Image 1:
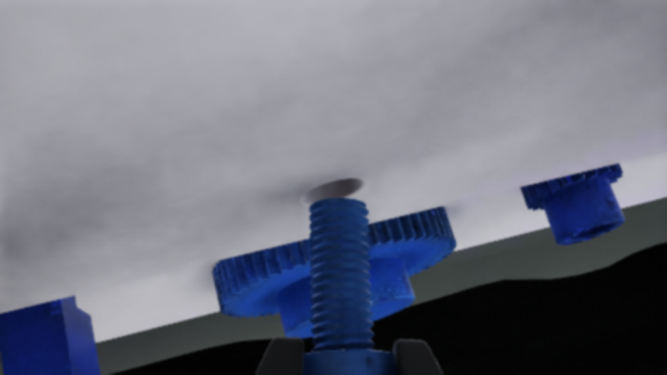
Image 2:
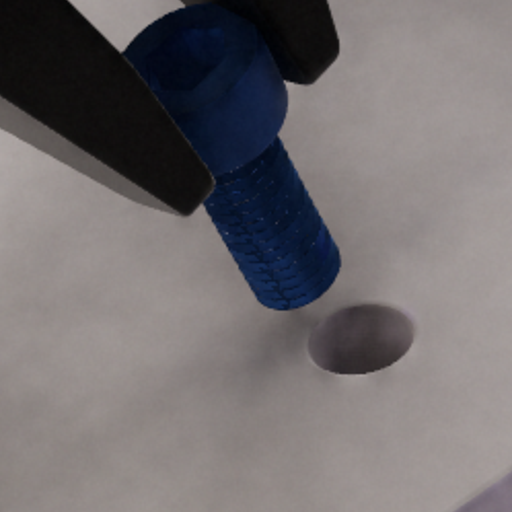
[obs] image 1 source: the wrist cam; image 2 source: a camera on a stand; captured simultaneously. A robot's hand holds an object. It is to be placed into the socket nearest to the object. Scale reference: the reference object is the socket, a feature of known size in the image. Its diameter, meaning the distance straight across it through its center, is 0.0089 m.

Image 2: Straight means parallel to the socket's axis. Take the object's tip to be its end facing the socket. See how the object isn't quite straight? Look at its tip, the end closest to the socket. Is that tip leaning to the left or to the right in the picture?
Right

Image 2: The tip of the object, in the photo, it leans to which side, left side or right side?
right

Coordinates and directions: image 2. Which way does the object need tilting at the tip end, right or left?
Left

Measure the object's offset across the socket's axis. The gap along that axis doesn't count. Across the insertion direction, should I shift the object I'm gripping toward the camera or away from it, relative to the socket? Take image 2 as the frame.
I should shift it toward the camera.

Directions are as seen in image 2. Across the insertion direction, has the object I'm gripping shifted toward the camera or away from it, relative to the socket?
It has shifted away from the camera.

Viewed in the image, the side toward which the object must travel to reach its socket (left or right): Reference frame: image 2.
Right

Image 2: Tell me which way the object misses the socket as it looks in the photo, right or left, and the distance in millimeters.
Left, 4.2 millimeters

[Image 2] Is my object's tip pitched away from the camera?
Yes.

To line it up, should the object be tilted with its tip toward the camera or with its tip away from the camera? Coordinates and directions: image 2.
Tilt it 8° with its tip toward the camera.

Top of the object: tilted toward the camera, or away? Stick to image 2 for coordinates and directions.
Toward
